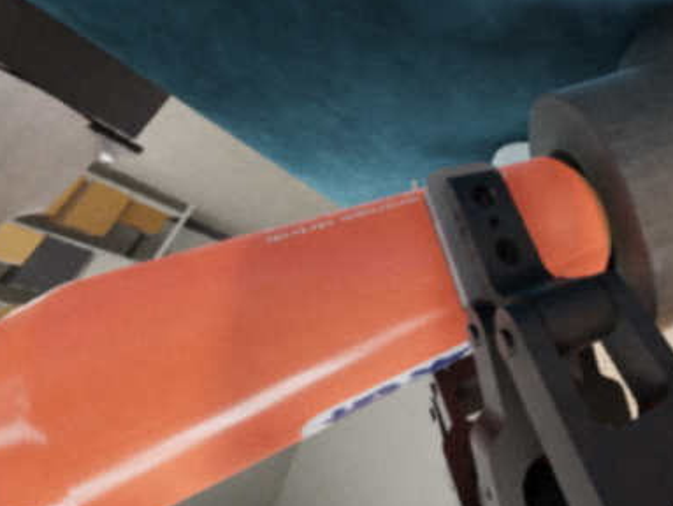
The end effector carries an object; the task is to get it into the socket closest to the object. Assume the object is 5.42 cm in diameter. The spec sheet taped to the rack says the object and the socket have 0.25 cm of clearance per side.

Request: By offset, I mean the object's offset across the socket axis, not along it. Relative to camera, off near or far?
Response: Near
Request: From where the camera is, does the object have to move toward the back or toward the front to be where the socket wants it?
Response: back
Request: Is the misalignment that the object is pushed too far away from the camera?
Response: No
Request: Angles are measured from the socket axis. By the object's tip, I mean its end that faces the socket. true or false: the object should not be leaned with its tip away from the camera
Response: true
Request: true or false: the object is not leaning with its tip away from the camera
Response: false
